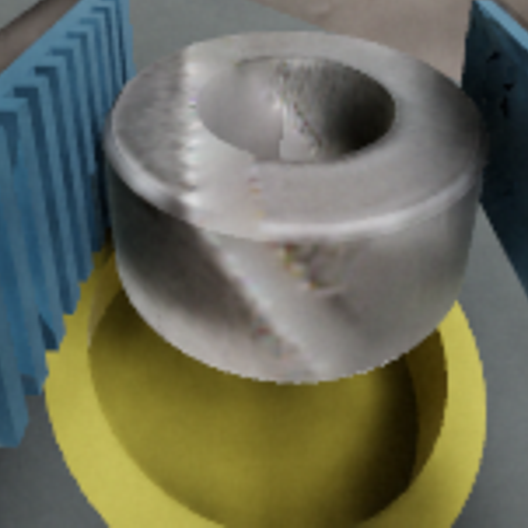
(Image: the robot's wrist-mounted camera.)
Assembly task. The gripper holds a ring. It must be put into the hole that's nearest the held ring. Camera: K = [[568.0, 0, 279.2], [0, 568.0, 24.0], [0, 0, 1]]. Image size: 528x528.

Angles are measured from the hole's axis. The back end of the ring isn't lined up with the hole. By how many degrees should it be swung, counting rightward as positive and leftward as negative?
+12°
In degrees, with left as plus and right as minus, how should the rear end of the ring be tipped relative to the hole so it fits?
-12°
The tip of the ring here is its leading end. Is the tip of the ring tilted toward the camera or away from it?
toward
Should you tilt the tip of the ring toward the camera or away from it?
away
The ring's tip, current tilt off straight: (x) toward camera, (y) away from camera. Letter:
x
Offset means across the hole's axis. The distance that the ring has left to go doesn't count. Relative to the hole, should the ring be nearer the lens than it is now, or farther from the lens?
Nearer
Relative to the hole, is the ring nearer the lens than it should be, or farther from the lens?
Farther
